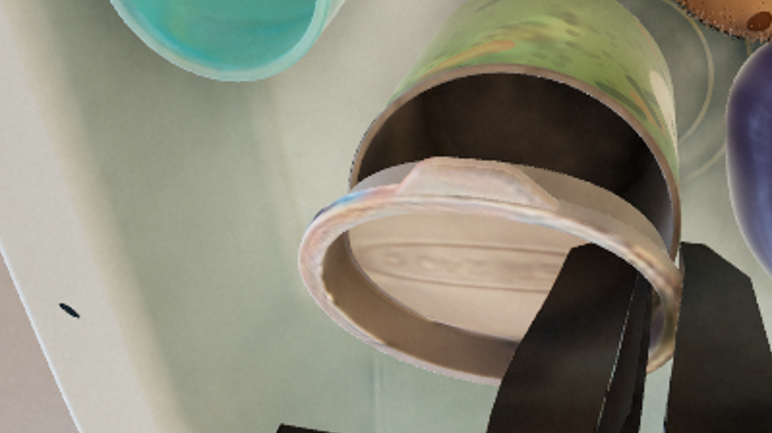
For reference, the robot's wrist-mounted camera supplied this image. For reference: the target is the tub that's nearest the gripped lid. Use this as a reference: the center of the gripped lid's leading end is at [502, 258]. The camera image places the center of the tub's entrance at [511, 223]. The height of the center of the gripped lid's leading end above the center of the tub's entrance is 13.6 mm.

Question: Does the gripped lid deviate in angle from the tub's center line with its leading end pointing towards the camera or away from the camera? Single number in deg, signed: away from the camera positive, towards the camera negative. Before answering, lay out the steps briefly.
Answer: If it were straight, the gripped lid would be seen about 35° from end-on
It's seen about 59° from end-on
Its tail end leans 59 - 35 = 24° away from the camera, so its leading end points towards the camera
Final answer: -24
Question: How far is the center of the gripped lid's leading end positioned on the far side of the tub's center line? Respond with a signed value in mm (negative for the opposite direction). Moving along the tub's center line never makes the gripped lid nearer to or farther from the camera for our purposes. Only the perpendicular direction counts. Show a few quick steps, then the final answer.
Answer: Leading end at [502, 258], tub at [511, 223]
Gap along the axis ≈ 13.6 mm
Pushed straight in, it lands at [514, 217]
Its miss has a component of 5.8 px towards the camera
Scale that way ≈ 4.55 px/mm
Offset = 5.8 / 4.55 = 1.3 mm
Final answer: -1.3
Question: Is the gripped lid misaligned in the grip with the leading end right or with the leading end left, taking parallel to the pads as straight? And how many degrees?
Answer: 3° left
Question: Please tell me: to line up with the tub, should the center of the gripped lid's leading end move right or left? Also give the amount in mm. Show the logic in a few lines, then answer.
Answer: Leading end at [502, 258], tub at [511, 223]
Gap along the axis ≈ 13.6 mm
Pushed straight in, it lands at [514, 217]
Its miss has a component of 1.2 px right
Scale that way ≈ 5.4 px/mm
Offset = 1.2 / 5.4 = 0.2 mm
Final answer: 0.2 mm left
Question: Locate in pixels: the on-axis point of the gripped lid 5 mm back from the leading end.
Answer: [497, 283]
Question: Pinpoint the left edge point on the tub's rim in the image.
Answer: [357, 177]
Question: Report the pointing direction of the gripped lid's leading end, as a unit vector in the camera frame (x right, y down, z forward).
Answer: [0.15, -0.81, 0.57]
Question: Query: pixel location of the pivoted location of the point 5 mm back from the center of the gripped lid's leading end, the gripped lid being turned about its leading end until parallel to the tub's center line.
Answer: [497, 275]
